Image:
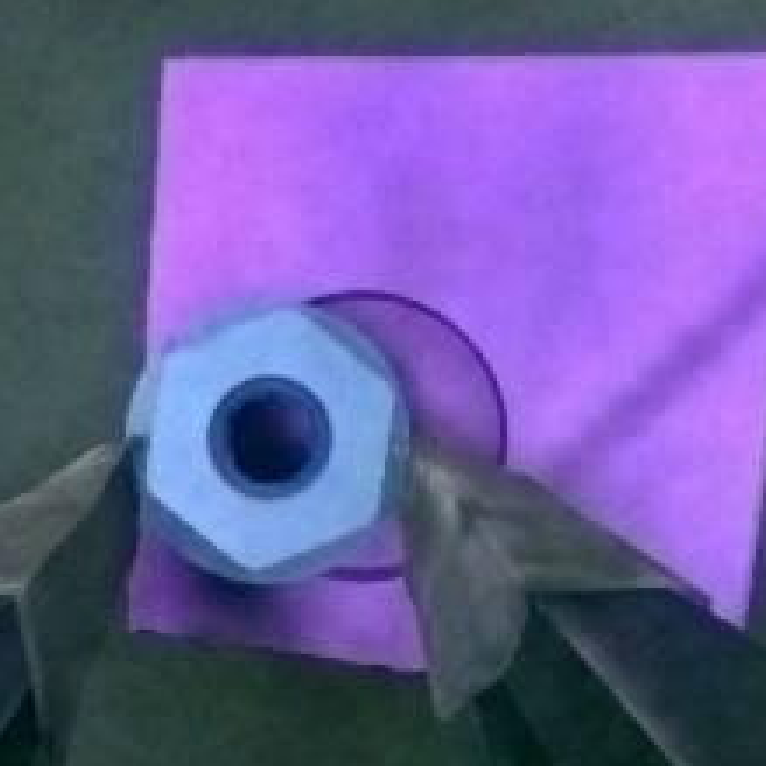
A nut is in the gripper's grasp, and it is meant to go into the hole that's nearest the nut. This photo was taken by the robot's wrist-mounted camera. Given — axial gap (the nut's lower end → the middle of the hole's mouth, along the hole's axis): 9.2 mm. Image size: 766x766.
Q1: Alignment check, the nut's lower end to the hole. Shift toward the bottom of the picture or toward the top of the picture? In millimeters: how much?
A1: down, 0.2 mm
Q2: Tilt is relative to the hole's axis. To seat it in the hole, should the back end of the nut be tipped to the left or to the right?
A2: left
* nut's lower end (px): (269, 440)
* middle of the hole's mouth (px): (355, 438)
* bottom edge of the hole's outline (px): (355, 582)
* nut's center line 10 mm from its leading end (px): (270, 438)
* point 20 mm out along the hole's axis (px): (338, 450)
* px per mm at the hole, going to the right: 7.6
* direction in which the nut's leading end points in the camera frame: [-0.06, 0.03, 1.00]
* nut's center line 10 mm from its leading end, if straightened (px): (248, 446)
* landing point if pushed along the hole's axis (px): (284, 436)
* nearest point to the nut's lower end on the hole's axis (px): (349, 443)
